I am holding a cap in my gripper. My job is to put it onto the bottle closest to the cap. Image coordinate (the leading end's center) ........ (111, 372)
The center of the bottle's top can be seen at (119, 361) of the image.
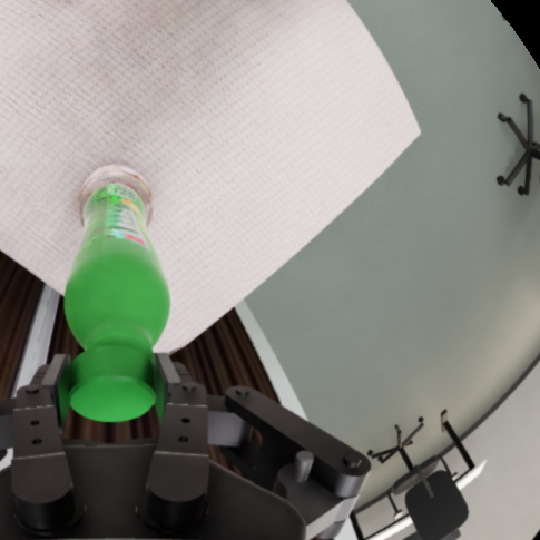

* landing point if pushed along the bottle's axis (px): (111, 365)
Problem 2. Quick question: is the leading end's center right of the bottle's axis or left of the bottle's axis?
left
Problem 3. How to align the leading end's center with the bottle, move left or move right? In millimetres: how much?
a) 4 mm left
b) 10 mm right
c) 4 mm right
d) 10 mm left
c
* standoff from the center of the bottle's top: 4 mm
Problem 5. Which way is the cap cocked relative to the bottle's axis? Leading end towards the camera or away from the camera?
towards
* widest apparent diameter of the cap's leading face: 83 px
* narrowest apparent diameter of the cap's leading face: 48 px
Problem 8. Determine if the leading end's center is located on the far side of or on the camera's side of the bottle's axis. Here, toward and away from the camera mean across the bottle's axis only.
far side
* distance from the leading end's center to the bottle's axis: 5 mm
